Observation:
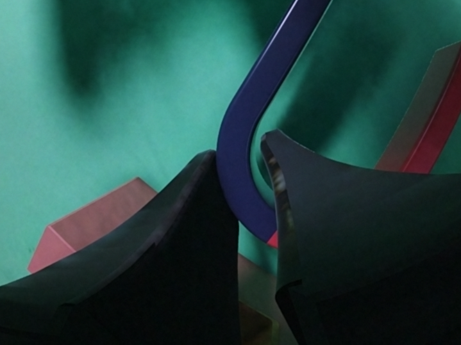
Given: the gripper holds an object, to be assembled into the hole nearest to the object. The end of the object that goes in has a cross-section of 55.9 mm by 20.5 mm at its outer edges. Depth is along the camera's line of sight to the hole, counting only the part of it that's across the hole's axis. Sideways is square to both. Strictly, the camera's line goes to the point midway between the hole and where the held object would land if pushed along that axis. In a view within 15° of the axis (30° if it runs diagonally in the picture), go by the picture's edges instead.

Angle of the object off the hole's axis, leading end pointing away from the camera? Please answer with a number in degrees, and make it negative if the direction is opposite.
-1

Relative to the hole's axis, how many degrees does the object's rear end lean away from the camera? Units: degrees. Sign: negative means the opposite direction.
+1

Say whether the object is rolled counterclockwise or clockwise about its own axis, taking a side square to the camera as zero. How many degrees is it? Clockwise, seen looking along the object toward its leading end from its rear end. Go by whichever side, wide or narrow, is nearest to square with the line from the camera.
counterclockwise, 12°

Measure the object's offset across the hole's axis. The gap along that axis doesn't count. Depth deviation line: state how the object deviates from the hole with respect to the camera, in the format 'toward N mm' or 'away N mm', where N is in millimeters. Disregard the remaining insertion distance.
away 8.7 mm

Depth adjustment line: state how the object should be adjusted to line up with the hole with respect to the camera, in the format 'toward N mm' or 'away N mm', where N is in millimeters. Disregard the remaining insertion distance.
toward 8.7 mm

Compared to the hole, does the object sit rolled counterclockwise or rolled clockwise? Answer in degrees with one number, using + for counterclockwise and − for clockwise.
-1

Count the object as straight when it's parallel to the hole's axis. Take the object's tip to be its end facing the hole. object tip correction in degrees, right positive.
-4

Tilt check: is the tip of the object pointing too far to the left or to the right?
right
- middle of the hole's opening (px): (199, 299)
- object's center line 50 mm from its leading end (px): (357, 90)
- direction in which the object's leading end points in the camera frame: [-0.52, 0.85, 0.07]
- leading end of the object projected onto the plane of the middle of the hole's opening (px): (210, 288)
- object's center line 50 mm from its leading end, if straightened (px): (369, 96)
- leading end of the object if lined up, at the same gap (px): (258, 239)
